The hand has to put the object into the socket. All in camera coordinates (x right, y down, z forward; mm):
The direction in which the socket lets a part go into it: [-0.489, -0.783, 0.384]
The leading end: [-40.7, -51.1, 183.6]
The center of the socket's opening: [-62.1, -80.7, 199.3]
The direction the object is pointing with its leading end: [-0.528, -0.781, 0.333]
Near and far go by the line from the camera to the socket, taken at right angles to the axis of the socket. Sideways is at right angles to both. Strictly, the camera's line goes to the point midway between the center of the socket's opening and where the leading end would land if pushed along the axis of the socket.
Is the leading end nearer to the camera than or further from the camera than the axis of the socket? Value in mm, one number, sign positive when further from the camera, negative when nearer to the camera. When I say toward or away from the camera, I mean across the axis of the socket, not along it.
-0.6

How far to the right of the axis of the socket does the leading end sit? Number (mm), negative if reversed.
+2.5

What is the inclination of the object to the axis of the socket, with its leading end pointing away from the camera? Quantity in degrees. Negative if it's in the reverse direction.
-3.0

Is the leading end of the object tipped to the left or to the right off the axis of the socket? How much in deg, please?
left, 2.2 degrees
